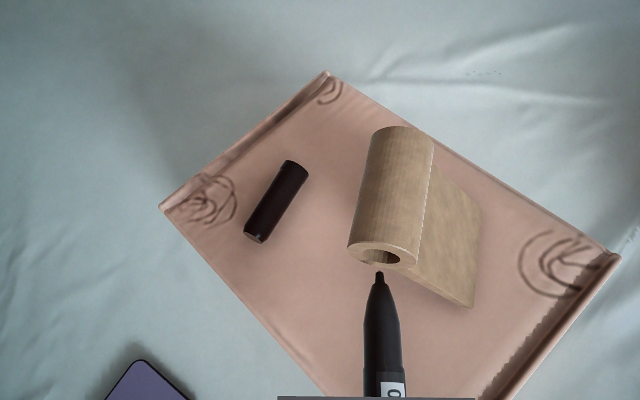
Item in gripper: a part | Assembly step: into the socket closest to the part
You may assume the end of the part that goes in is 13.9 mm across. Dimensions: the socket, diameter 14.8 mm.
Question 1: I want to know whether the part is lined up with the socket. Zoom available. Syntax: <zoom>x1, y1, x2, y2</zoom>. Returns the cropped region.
<zoom>260, 170, 490, 400</zoom>
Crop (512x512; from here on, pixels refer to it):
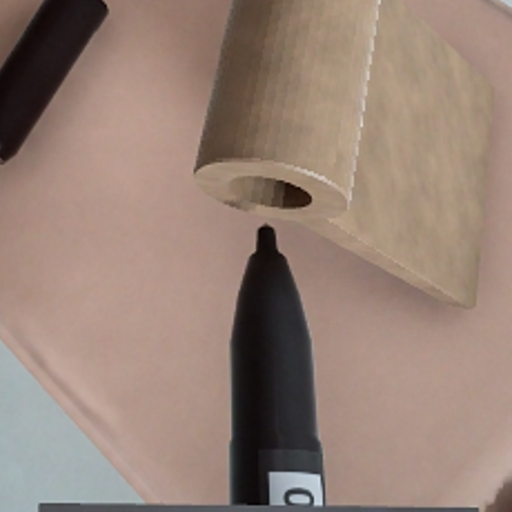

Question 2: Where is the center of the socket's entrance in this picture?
(269, 192)

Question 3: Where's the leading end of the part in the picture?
(265, 222)

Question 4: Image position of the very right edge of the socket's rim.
(312, 201)

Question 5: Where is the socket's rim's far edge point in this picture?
(267, 206)

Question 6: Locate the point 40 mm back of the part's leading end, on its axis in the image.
(275, 459)

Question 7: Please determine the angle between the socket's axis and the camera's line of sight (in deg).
71°

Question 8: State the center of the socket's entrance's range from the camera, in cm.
17.7 cm

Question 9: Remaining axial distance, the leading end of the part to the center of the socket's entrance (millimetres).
3.3 mm

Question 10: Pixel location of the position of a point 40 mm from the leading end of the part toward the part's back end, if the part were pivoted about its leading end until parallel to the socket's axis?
(222, 454)

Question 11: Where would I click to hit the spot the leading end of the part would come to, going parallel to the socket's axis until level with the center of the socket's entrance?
(268, 205)

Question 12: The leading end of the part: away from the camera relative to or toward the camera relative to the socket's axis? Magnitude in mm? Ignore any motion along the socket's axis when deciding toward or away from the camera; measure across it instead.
Away, 6.7 mm

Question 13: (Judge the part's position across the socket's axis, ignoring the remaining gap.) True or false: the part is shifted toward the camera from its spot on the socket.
False

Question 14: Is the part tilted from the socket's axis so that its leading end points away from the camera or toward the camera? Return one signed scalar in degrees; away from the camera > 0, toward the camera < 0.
4

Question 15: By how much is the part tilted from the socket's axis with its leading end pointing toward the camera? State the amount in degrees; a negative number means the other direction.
-4

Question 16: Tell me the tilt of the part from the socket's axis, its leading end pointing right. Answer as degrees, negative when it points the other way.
-12
